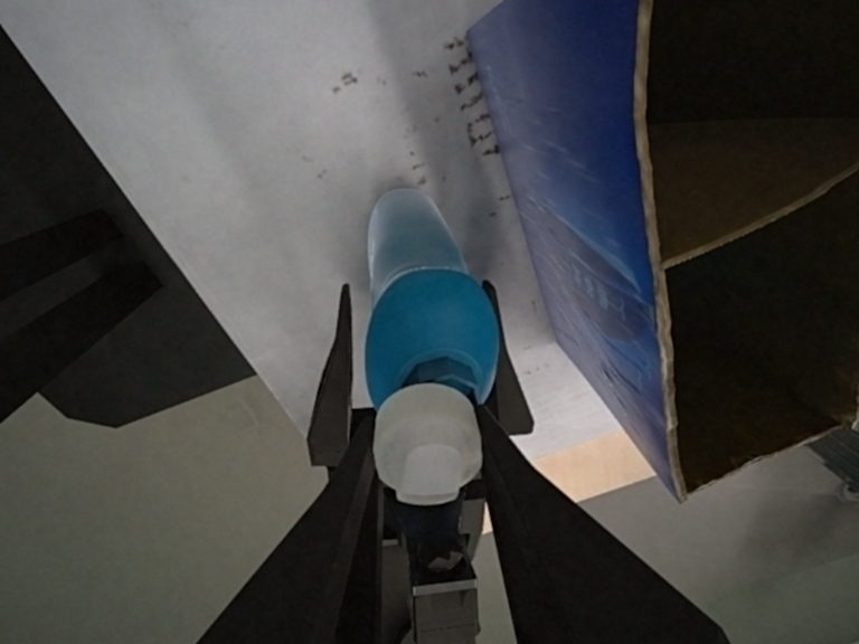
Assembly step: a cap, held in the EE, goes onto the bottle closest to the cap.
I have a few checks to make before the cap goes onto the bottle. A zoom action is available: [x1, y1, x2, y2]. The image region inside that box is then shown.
[330, 310, 520, 500]
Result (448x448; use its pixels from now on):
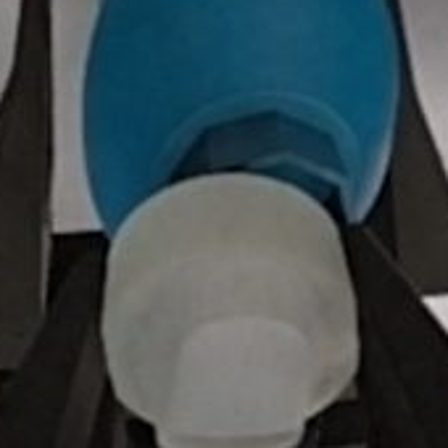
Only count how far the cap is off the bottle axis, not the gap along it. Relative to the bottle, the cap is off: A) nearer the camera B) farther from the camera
B
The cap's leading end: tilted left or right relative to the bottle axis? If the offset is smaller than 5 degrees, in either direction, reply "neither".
neither
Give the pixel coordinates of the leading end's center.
(227, 268)
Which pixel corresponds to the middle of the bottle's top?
(268, 231)
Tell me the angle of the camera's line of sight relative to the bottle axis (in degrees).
42
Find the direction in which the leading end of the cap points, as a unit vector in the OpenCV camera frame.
[-0.06, -0.49, 0.87]
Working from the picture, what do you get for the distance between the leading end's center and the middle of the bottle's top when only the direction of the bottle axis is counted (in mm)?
4.2
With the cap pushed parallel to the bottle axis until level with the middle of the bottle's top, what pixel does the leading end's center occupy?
(223, 247)
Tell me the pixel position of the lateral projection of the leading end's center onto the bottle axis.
(273, 251)
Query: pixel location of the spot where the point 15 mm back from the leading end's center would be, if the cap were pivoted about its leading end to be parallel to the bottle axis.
(241, 355)
